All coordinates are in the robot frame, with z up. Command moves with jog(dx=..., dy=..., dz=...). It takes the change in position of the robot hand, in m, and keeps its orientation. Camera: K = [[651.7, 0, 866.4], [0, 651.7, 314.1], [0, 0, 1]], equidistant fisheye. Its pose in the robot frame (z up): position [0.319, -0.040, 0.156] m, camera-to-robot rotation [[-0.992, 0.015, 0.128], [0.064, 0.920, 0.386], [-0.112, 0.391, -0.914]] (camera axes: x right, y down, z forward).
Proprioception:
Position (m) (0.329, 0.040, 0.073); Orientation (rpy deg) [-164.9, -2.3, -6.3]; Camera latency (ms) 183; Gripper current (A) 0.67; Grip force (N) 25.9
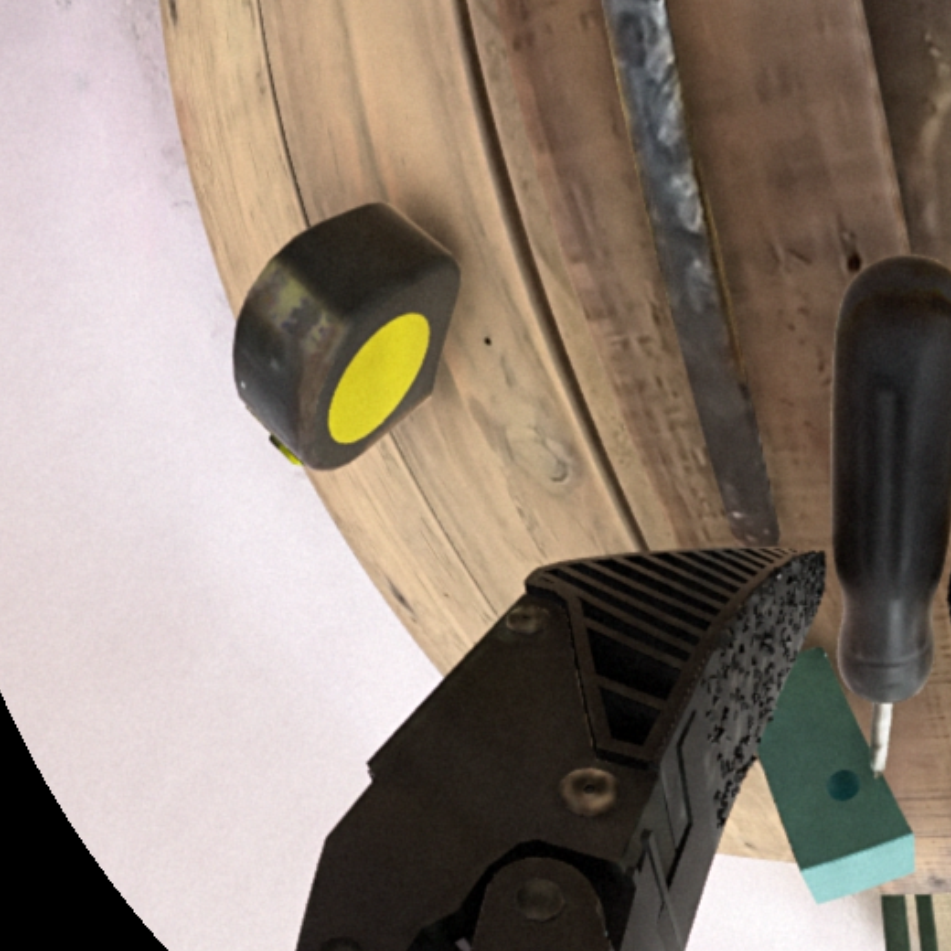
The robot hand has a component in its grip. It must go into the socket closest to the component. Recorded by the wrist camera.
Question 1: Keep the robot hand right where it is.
jog(dx=0.000, dy=0.000, dz=0.000)

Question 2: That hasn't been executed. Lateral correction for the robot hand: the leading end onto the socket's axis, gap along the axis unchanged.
jog(dx=0.009, dy=0.000, dz=0.003)
